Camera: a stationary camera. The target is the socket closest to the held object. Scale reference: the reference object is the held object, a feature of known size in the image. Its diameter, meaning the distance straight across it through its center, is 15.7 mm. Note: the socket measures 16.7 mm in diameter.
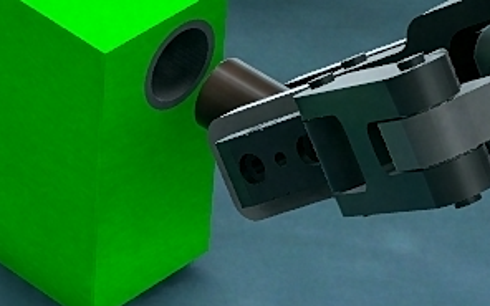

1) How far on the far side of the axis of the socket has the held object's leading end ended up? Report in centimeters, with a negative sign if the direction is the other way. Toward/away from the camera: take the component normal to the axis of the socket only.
0.1
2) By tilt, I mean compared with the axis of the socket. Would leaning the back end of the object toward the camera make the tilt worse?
No
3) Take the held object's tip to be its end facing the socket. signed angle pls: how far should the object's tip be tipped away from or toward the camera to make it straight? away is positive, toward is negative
+3.8°
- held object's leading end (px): (218, 92)
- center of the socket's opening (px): (179, 64)
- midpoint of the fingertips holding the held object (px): (290, 144)
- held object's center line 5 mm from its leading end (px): (237, 102)
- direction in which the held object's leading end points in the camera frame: [-0.79, -0.47, 0.40]
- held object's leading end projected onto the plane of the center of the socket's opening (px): (179, 68)
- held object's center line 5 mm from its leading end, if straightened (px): (236, 103)
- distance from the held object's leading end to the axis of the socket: 0.1 cm
